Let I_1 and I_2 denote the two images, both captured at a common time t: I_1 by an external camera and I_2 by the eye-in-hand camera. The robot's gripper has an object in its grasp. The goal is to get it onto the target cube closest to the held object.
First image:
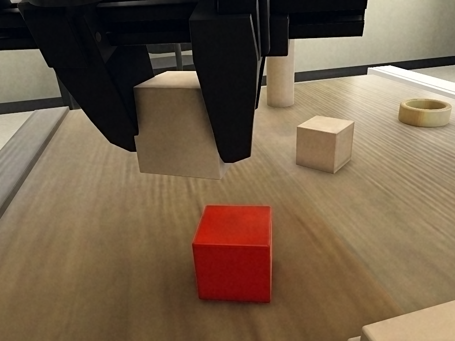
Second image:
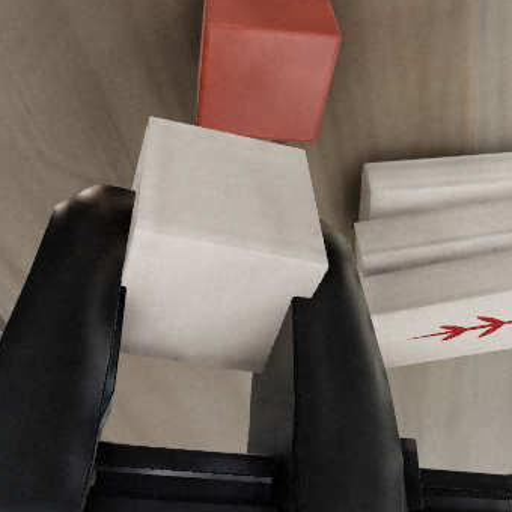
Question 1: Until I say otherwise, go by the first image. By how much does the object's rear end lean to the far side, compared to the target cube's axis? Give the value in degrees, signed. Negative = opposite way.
1

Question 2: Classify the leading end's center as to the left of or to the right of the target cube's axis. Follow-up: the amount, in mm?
left, 12.6 mm

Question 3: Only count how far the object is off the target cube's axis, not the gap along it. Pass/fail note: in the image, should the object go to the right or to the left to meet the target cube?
To the right

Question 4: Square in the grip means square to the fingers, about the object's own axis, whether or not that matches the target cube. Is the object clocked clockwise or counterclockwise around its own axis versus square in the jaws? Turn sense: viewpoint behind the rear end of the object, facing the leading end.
clockwise

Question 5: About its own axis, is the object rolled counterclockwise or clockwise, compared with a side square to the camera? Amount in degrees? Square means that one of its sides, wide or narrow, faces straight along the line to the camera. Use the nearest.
clockwise, 24°

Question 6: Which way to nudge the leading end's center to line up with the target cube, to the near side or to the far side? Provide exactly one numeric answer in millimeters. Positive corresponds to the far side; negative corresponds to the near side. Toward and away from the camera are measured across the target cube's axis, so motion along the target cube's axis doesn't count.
2.9

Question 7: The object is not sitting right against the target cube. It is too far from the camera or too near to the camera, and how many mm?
Too near to the camera, by 2.9 mm.

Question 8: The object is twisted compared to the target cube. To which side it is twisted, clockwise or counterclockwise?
Clockwise

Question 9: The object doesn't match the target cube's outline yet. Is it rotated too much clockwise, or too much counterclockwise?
It's rotated too much clockwise.
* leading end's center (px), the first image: (195, 159)
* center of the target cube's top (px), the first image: (234, 223)
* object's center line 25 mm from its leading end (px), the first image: (188, 89)
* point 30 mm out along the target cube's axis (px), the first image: (230, 153)
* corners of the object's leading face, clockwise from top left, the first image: (139, 173), (175, 143), (244, 148), (220, 180)
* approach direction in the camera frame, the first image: [0.06, 0.90, 0.43]
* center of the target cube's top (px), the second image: (264, 88)
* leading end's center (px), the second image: (208, 191)
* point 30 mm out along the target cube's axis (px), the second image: (274, 175)
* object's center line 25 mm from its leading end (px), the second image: (208, 294)
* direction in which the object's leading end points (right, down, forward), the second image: [-0.01, -0.64, 0.77]
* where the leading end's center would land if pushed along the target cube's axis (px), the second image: (209, 104)
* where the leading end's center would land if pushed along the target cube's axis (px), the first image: (202, 230)

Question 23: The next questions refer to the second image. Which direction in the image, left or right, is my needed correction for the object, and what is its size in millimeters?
Right, 12.5 mm
